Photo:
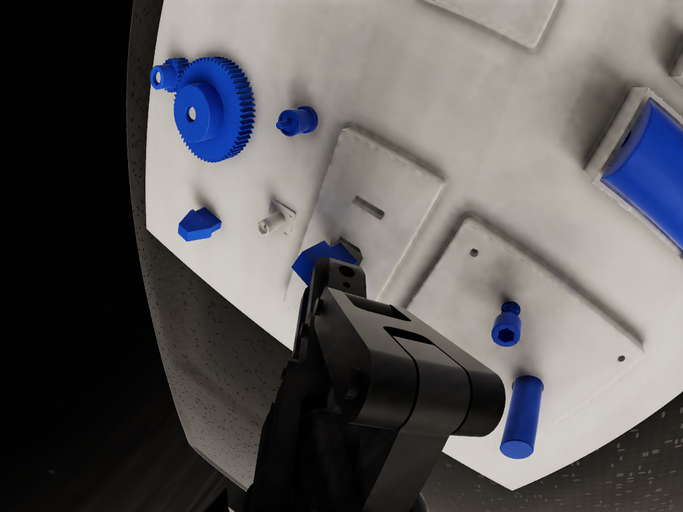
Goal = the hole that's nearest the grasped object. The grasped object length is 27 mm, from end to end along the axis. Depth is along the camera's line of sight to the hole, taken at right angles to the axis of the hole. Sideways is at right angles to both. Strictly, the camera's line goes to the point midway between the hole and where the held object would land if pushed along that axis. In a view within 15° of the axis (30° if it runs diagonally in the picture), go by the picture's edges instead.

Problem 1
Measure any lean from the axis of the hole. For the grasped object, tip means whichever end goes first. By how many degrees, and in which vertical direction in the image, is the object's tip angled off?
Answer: 7° down
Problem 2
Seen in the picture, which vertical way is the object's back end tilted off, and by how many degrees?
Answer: Up, 7°
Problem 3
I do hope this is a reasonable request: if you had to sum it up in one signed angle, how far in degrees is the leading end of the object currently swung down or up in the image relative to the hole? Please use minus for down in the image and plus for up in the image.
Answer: -7°
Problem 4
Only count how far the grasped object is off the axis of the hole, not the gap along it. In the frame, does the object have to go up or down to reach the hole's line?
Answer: It has to go up in the frame.
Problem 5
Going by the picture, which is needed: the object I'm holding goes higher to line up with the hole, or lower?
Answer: higher
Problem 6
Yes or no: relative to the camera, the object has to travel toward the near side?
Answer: Yes
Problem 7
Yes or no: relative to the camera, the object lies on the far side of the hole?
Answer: Yes
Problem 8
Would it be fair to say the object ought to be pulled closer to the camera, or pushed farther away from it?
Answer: pulled
